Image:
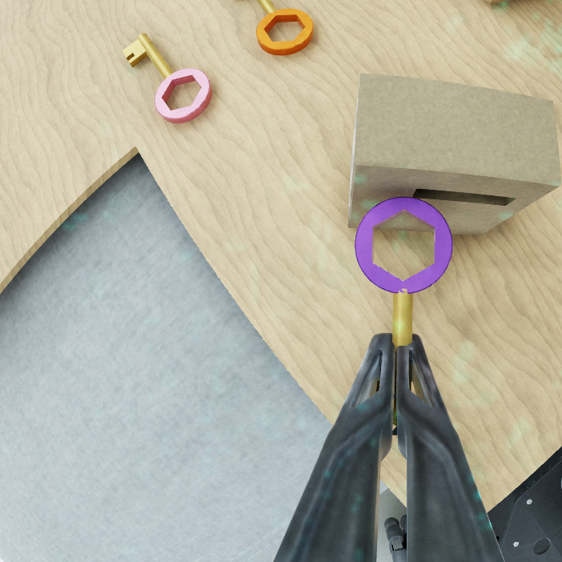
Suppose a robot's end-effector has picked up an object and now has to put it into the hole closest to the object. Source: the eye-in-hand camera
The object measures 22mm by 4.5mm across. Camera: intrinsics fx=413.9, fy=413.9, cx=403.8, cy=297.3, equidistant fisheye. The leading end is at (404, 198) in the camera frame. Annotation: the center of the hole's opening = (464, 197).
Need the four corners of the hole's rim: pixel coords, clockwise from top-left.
(416, 188), (516, 198), (505, 206), (411, 197)
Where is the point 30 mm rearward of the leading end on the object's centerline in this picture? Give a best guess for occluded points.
(401, 328)
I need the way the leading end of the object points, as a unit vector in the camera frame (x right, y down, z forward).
[0.02, -1.00, -0.05]
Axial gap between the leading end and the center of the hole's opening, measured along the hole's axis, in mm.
1.9 mm
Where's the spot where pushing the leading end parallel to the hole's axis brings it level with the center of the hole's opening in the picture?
(405, 190)
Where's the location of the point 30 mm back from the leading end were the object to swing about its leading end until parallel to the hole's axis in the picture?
(401, 329)
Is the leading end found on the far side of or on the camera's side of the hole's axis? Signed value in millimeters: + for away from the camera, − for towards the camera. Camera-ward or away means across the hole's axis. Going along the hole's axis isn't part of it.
-4.9
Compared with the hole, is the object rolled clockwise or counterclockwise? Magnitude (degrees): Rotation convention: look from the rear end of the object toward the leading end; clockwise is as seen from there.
counterclockwise, 10°
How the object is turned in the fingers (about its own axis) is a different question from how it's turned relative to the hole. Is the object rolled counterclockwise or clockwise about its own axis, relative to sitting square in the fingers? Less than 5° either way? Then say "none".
none
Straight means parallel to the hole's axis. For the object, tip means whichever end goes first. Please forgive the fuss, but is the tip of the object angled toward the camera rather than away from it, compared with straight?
Yes
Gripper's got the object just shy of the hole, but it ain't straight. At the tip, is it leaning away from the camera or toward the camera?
Toward
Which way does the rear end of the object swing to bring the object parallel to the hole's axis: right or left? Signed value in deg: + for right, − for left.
0
